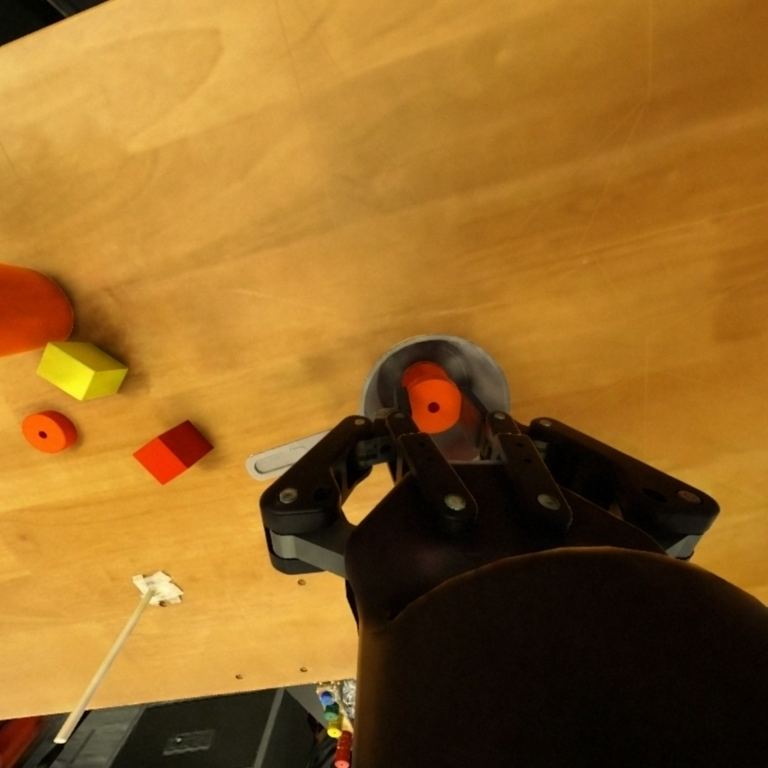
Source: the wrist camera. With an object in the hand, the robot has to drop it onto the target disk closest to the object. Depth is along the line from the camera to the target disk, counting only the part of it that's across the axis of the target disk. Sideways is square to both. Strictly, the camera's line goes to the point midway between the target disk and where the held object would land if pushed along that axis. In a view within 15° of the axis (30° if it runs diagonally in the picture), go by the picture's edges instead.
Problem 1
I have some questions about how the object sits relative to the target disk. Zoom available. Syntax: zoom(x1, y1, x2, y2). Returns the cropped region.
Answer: zoom(390, 330, 510, 450)
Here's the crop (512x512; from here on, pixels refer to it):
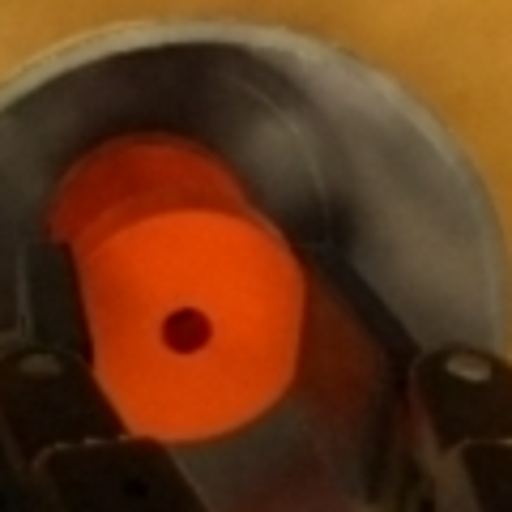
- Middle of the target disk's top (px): (152, 247)
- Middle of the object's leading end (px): (173, 301)
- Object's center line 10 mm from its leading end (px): (185, 331)
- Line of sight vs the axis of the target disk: 18°
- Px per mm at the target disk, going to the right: 5.8
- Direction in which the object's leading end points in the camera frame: [-0.02, -0.37, 0.93]
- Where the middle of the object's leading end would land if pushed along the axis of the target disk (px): (151, 245)
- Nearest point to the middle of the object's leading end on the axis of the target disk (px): (174, 302)
